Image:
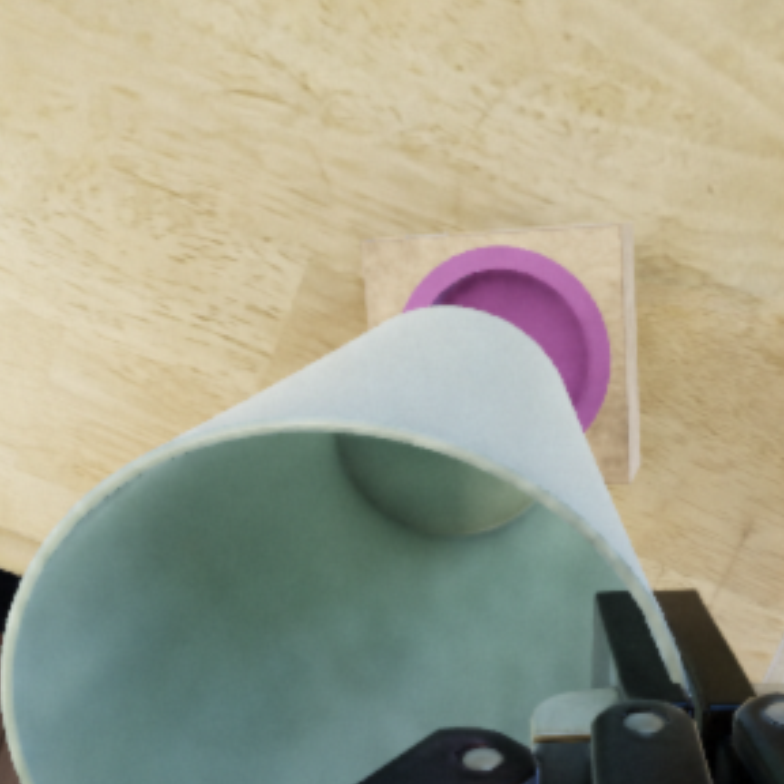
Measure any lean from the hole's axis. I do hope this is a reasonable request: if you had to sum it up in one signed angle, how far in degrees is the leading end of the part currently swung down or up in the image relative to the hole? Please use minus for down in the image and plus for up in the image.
+7°

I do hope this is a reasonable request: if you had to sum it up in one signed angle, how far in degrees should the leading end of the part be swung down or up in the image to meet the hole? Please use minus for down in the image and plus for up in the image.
-7°

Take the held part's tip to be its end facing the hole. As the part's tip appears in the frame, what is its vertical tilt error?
Tip tilted up

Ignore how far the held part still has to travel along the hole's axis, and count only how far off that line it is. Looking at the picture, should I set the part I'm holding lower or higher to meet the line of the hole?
lower

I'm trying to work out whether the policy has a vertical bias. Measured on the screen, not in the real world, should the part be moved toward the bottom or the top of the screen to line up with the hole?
Bottom

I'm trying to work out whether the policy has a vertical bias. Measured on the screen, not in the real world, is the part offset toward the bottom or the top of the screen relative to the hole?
Top

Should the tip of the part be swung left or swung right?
It should be swung right.

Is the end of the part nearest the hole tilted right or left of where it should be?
left

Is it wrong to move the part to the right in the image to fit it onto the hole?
Yes
